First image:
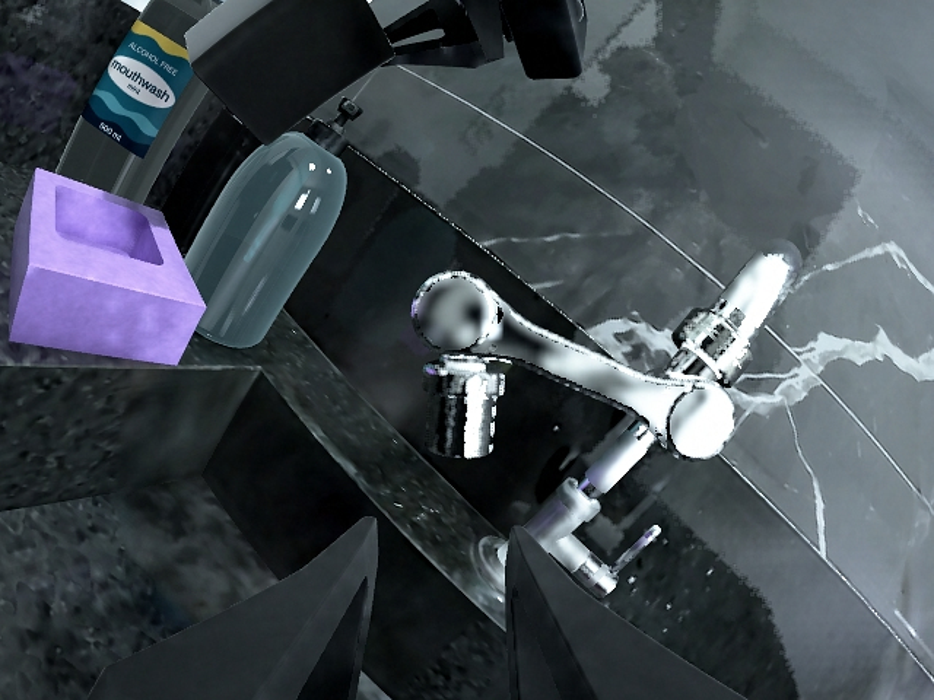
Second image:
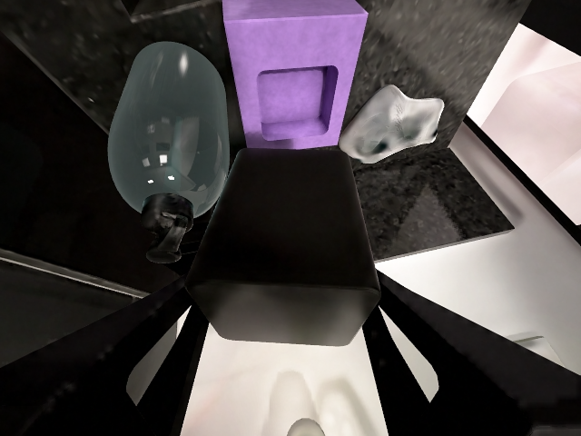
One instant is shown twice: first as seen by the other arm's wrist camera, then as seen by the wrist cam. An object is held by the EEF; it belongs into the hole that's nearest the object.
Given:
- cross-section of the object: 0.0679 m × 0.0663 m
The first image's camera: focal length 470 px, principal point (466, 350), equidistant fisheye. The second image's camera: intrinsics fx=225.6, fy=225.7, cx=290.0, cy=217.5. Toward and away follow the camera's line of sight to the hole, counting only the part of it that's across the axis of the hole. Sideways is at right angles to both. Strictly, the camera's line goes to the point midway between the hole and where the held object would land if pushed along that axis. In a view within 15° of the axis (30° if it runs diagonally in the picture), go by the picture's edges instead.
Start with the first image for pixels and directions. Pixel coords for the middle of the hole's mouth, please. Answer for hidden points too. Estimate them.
(106, 223)
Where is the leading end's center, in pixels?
(223, 88)
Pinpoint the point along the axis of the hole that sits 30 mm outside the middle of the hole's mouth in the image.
(128, 177)
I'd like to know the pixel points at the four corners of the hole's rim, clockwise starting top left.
(55, 183), (145, 214), (166, 267), (55, 236)
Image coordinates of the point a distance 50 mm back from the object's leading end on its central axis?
(297, 31)
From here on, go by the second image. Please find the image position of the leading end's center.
(292, 192)
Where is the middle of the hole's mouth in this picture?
(296, 107)
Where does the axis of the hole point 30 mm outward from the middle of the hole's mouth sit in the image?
(303, 128)
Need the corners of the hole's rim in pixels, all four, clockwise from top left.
(255, 71), (340, 64), (327, 134), (263, 141)
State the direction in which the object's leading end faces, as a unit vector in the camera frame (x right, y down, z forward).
[0.05, -0.72, 0.69]
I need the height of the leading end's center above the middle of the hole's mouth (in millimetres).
97.3 mm
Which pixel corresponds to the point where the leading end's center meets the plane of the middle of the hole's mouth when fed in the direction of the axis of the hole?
(272, 109)
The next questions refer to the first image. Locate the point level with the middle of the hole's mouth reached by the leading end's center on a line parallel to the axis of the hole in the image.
(138, 233)
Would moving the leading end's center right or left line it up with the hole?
left
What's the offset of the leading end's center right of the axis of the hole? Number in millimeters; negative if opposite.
21.3
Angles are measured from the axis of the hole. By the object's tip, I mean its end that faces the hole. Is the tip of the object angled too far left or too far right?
Too far left
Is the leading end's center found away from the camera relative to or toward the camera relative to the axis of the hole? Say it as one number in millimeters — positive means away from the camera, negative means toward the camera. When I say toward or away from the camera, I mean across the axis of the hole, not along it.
7.3
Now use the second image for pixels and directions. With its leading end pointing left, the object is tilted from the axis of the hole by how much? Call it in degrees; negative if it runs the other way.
-10
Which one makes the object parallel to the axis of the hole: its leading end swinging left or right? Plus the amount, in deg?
left, 10°
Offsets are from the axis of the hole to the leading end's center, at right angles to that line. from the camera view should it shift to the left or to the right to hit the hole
to the right
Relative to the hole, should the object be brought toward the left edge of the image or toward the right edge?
It should be brought toward the right edge.
